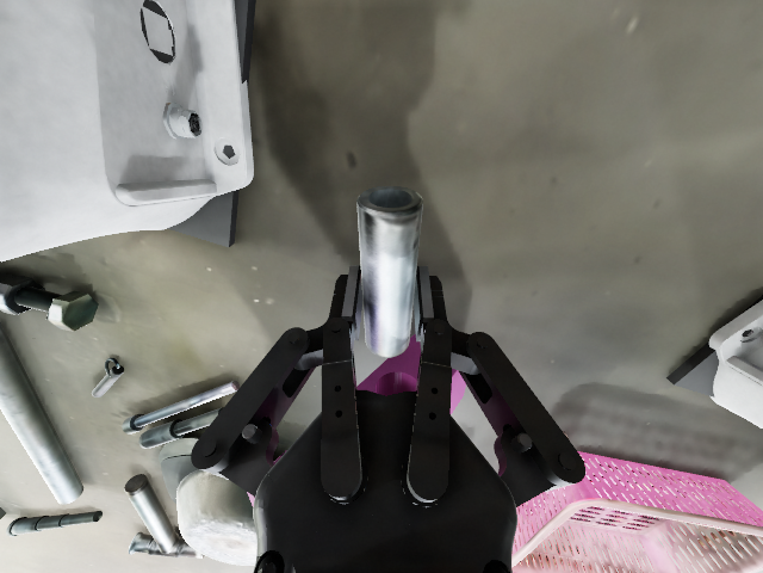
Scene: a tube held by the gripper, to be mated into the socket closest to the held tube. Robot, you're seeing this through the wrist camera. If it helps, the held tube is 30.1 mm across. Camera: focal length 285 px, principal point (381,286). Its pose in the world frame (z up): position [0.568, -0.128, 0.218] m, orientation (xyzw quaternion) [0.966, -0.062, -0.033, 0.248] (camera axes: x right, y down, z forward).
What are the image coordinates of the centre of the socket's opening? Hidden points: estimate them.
(398,389)

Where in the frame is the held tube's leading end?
(387,339)

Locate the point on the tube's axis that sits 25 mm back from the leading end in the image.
(387,314)

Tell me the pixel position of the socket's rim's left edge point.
(375,387)

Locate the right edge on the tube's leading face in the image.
(409,341)

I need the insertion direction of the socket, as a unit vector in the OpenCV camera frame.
[-0.01, 0.87, 0.48]

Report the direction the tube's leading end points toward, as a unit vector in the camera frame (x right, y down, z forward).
[0.00, 0.75, 0.66]

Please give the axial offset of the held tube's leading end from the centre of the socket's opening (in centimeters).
3.43

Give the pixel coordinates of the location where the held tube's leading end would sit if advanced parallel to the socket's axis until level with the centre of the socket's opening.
(386,376)

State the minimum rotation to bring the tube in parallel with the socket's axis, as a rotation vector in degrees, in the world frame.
[-12, 2, 0]

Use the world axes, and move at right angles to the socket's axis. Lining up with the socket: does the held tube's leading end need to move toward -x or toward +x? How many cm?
0.84 cm +x

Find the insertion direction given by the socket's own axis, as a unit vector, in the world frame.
[-0.15, -0.99, 0.00]

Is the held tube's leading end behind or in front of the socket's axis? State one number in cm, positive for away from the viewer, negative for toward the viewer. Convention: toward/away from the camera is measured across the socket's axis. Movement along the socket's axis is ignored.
+1.15

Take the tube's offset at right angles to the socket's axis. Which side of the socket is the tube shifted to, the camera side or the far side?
The far side, 11.5 mm.

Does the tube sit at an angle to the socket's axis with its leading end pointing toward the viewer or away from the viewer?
Away

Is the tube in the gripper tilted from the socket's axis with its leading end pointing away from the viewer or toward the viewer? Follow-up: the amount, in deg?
12.1° away
